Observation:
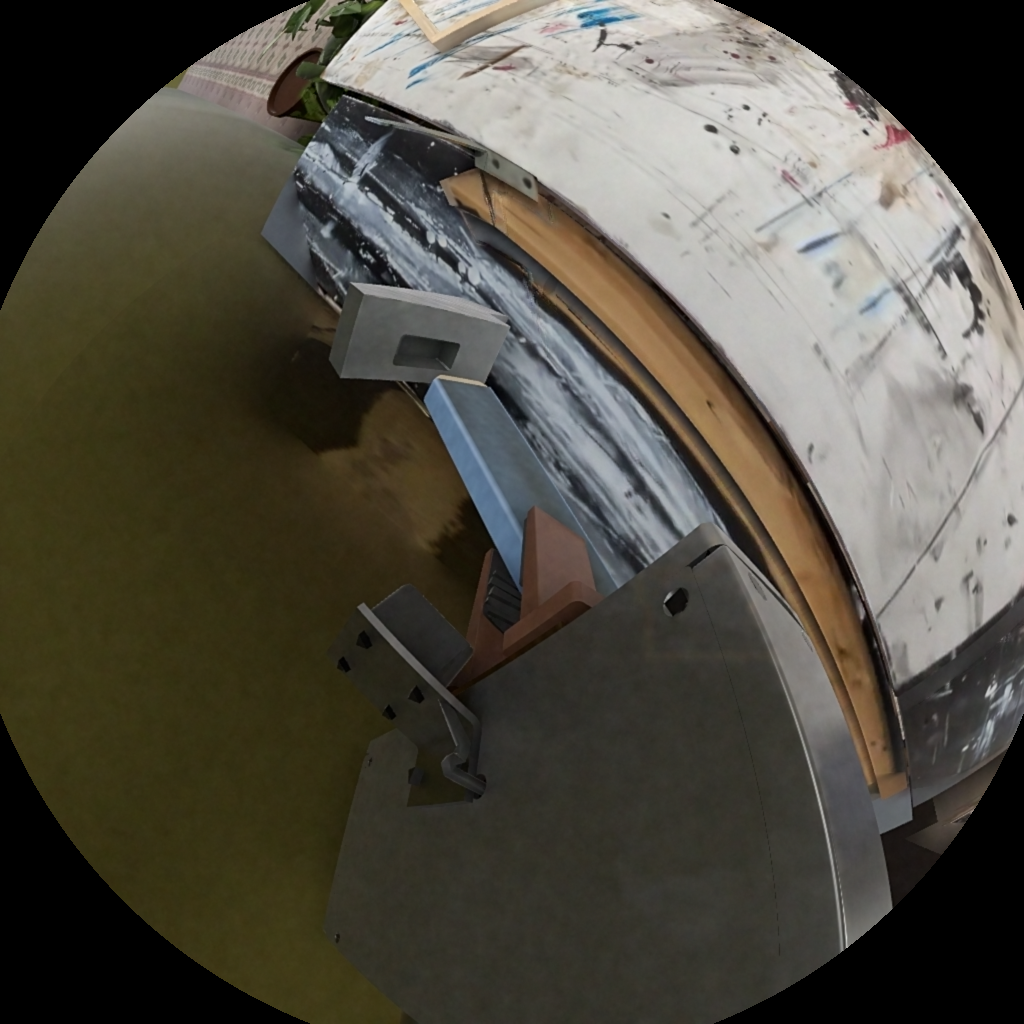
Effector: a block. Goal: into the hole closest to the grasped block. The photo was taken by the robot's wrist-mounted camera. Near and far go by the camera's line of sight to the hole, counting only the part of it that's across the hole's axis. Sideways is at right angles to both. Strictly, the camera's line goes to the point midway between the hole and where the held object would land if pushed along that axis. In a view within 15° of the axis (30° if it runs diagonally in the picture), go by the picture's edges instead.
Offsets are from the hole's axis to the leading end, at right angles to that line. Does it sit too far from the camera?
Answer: Yes.
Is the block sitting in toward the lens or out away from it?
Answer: out
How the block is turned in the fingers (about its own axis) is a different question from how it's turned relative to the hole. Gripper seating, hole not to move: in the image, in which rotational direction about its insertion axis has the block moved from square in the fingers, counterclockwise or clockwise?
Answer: Counterclockwise
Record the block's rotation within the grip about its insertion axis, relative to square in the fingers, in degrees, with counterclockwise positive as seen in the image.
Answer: +9.4°
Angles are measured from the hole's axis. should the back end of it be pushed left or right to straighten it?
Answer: right
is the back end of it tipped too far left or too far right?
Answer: left
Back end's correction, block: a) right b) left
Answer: a
